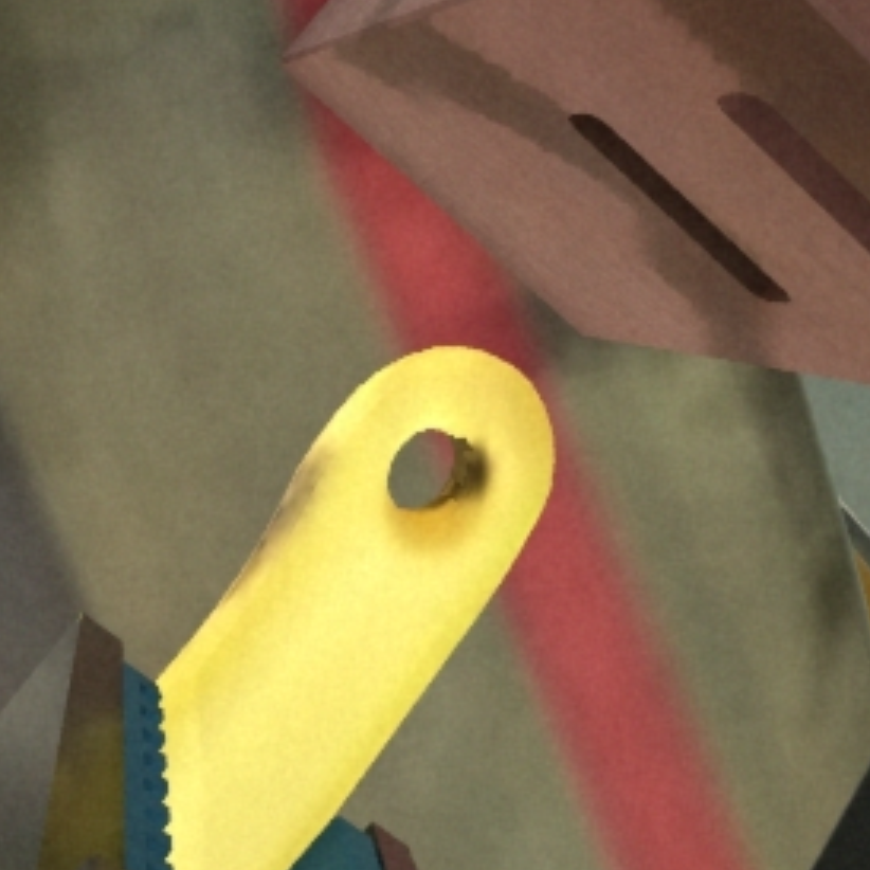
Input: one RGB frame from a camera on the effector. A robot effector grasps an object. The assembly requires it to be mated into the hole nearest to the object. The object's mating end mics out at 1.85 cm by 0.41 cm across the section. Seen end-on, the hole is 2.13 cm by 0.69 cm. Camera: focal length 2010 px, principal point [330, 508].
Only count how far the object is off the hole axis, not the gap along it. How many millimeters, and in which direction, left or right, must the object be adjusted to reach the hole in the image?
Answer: 2.2 mm, right

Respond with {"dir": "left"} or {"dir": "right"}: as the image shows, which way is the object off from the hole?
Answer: {"dir": "left"}

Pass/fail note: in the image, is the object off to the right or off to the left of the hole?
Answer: Off to the left

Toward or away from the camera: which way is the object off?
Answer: Toward the camera

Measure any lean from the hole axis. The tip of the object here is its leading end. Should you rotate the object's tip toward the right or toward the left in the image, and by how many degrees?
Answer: Toward the right, 4°

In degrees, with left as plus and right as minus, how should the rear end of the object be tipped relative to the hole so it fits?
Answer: +4°
